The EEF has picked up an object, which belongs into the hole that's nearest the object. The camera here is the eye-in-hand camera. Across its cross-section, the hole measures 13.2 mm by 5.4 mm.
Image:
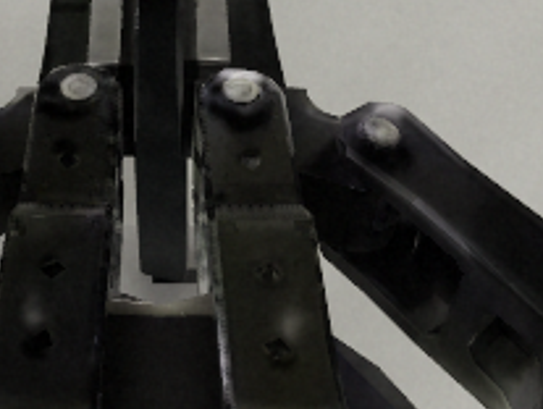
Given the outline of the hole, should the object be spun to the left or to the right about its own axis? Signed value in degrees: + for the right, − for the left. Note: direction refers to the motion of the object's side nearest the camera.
12
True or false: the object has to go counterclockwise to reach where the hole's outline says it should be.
True.
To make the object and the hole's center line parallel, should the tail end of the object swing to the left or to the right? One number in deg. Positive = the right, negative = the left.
0
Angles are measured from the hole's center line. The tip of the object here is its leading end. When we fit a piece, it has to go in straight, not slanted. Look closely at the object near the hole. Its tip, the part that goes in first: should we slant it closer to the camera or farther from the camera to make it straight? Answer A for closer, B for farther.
A
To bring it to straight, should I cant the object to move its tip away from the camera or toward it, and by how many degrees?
Tip toward the camera, 10°
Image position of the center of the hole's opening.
[180, 276]
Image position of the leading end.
[163, 272]
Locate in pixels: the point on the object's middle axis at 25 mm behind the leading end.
[163, 198]
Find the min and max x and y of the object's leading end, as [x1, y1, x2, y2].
[139, 263, 188, 282]
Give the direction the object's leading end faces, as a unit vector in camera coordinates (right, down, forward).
[0.03, 0.82, 0.57]
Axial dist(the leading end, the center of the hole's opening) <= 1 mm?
yes
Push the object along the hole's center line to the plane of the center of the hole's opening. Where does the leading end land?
[163, 274]
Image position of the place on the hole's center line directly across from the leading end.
[180, 274]
